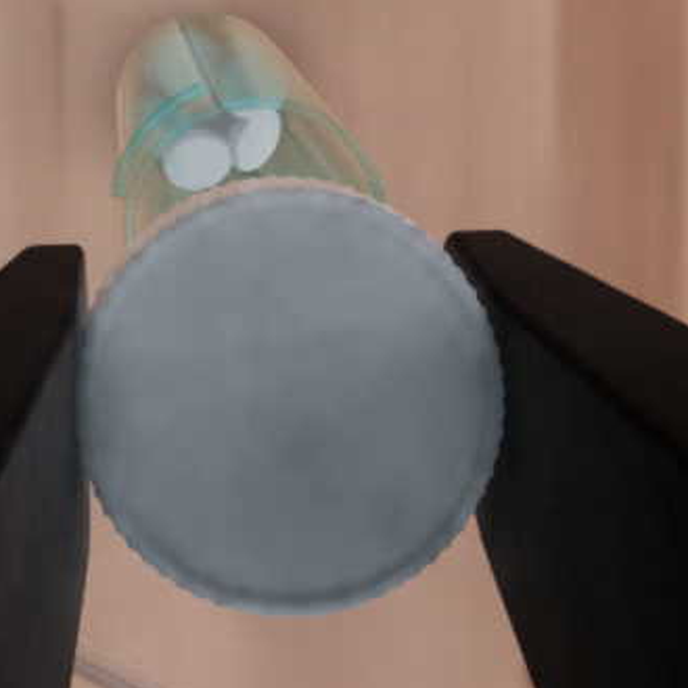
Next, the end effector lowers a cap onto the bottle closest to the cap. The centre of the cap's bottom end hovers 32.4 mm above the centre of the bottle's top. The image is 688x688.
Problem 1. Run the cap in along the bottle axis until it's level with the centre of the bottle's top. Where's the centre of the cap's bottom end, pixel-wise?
[234, 240]
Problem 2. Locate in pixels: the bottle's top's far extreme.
[300, 350]
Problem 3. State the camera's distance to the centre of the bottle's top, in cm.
13.1 cm
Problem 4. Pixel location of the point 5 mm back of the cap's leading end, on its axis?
[288, 397]
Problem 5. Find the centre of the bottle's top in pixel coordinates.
[256, 229]
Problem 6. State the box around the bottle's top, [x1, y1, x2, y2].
[123, 98, 389, 356]
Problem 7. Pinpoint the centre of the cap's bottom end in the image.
[280, 378]
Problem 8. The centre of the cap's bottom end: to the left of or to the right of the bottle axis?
Left
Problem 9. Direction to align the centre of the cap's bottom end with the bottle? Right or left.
Right
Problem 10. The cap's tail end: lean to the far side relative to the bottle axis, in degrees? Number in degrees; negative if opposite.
-7.9
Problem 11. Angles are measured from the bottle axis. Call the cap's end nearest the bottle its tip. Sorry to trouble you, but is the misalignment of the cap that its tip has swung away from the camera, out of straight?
Yes
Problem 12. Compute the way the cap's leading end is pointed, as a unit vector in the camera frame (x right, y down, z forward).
[-0.01, 0.00, 1.00]
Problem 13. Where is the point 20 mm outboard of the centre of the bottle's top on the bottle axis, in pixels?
[286, 303]
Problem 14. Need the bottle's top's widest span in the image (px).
269
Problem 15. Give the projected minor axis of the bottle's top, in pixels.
256
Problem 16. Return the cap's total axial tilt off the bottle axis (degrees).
8.0
